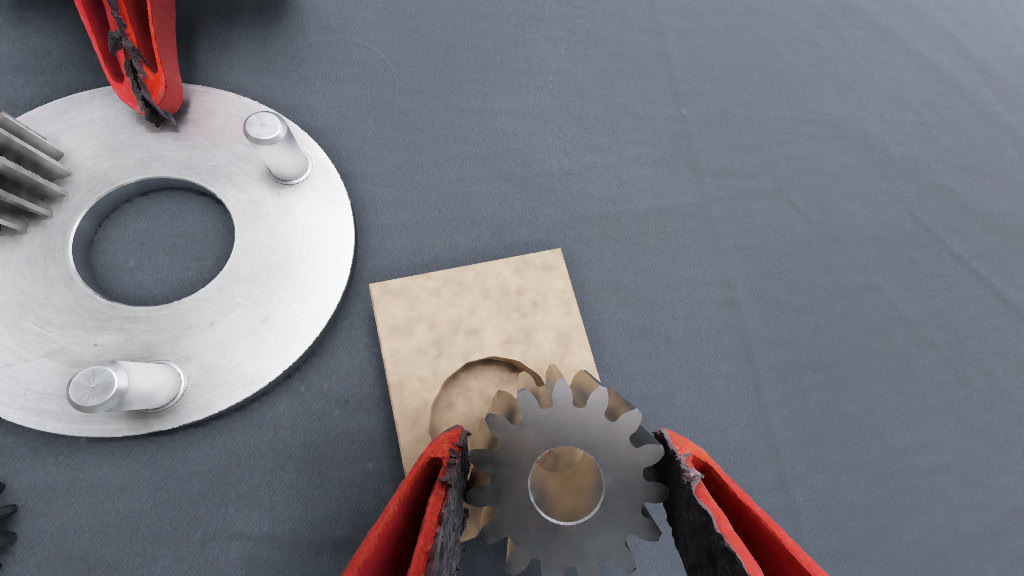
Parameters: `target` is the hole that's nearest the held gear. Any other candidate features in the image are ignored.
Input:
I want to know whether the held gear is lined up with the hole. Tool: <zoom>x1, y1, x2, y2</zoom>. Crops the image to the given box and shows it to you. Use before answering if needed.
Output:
<zoom>340, 236, 680, 576</zoom>
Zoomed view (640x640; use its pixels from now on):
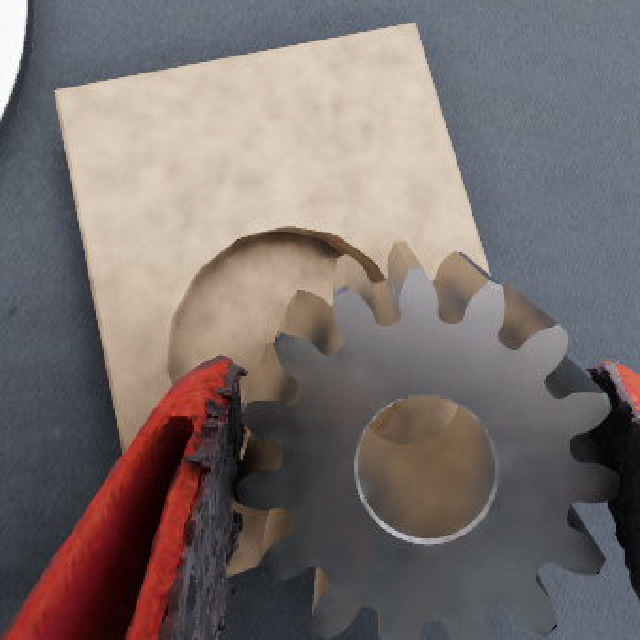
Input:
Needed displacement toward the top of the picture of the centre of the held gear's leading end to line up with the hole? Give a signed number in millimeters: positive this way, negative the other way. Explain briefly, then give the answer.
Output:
Leading end at (406, 390), hole at (292, 351)
Gap along the axis ≈ 26.6 mm
Pushed straight in, it lands at (359, 367)
Its miss has a component of 18.3 px toward the bottom of the picture
Scale that way ≈ 5.93 px/mm
Offset = 18.3 / 5.93 = 3.1 mm
=> 3.1
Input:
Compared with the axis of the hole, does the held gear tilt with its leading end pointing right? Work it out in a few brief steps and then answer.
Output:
Leading end at (406, 390)
20 mm back along its center line: (421, 448)
If it were straight, that would be at (461, 416)
The difference has a component of 38.7 px left
At about 8.11 px/mm, that's 38.7 / 8.11 = 4.8 mm
Its back end leans asin(4.8 / 20) = 14° that way, so its leading end points right
=> yes
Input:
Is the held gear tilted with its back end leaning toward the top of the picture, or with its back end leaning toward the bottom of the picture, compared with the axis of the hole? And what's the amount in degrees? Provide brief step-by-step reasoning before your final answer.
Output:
Leading end at (406, 390)
20 mm back along its center line: (421, 448)
If it were straight, that would be at (461, 416)
The difference has a component of 32.1 px toward the bottom of the picture
At about 9.33 px/mm, that's 32.1 / 9.33 = 3.4 mm
Its back end leans asin(3.4 / 20) = 10° that way, so its leading end points toward the top of the picture
=> down, 10°
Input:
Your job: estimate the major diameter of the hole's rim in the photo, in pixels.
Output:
261 px
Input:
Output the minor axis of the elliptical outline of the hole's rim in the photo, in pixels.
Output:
240 px
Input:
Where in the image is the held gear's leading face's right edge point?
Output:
(555, 397)
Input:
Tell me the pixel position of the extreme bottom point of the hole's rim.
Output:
(290, 487)
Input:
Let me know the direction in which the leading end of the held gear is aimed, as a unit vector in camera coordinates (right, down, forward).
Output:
[0.03, 0.08, 1.00]
